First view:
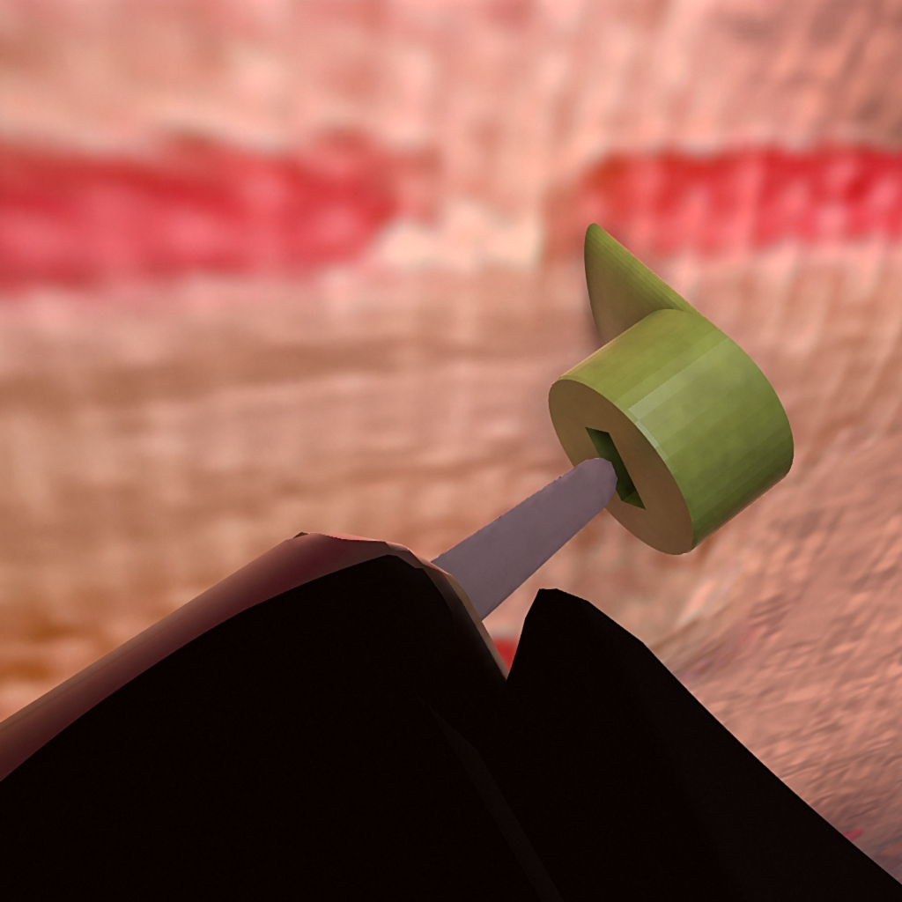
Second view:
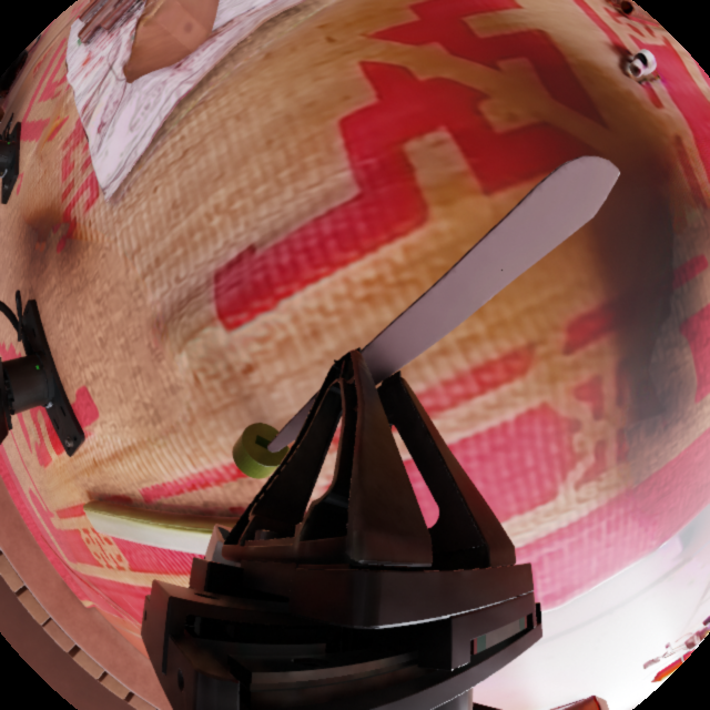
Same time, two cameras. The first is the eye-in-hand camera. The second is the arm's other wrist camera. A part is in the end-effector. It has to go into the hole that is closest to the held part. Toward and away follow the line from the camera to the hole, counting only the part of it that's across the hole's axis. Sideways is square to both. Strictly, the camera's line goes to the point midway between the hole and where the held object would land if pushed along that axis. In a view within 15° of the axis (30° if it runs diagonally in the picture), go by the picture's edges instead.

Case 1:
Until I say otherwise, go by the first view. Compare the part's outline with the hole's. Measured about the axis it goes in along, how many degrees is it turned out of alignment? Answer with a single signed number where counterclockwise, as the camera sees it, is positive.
+5.7 degrees
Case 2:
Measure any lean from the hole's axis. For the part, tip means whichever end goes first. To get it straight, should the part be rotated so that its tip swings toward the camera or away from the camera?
Toward the camera
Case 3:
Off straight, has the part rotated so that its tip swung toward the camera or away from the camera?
Away from the camera
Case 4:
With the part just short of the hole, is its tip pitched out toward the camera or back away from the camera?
Back away from the camera
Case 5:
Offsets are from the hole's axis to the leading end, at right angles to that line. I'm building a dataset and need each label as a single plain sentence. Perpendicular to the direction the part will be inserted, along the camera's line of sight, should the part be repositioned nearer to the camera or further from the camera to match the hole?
It should be repositioned further from the camera.
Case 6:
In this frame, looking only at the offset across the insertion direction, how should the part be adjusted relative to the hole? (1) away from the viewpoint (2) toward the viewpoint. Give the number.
1
